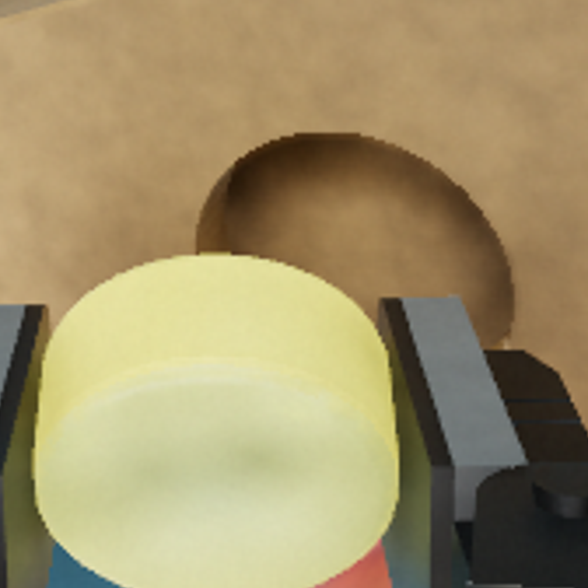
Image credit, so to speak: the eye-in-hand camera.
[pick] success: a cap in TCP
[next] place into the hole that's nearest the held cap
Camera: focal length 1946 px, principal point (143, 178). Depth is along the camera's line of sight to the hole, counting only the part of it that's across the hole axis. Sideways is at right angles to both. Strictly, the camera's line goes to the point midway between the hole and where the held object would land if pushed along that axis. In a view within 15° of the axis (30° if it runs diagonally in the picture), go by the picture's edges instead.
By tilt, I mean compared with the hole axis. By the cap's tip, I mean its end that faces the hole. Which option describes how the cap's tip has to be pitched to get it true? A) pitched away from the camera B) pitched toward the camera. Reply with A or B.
A
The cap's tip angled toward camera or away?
toward
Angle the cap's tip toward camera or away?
away
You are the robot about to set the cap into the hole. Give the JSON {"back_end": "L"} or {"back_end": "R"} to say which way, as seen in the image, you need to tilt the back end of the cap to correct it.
{"back_end": "L"}
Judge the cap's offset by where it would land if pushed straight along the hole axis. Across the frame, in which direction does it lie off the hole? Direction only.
left
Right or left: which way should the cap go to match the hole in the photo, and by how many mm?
Right, 5.5 mm
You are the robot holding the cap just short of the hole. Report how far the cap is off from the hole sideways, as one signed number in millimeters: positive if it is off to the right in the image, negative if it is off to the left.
-5.5 mm
